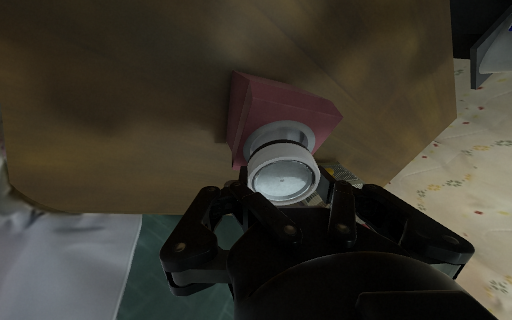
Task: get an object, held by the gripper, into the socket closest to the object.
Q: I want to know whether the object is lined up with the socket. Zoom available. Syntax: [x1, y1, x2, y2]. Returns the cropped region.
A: [230, 100, 340, 210]
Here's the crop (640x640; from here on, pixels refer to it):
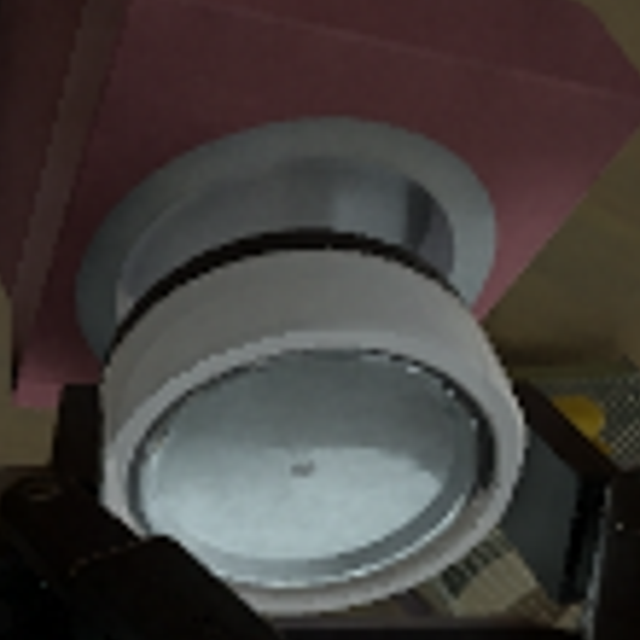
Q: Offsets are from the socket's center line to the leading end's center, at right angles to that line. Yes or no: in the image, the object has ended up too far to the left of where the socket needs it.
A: Yes
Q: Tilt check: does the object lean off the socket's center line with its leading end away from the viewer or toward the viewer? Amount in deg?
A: Away, 11.3 degrees
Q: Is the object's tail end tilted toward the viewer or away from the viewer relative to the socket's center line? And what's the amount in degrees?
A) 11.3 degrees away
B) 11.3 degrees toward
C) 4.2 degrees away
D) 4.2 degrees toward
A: B
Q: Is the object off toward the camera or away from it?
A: toward
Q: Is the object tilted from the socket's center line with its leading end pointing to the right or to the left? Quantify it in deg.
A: Right, 0.8 degrees
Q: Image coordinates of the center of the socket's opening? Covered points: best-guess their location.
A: [284, 291]
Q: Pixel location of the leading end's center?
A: [286, 383]
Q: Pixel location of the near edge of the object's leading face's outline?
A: [248, 232]
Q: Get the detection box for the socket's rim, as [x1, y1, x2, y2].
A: [116, 156, 454, 393]
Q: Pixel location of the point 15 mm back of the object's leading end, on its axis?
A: [298, 440]
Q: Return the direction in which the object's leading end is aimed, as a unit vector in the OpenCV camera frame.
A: [-0.03, -0.64, 0.77]
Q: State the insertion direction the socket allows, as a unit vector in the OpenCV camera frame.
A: [-0.09, -0.77, 0.63]
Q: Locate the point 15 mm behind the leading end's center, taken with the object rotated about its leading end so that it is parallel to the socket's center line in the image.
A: [302, 450]
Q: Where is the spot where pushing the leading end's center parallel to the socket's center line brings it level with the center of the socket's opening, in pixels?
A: [260, 273]
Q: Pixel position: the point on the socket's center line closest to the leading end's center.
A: [312, 400]
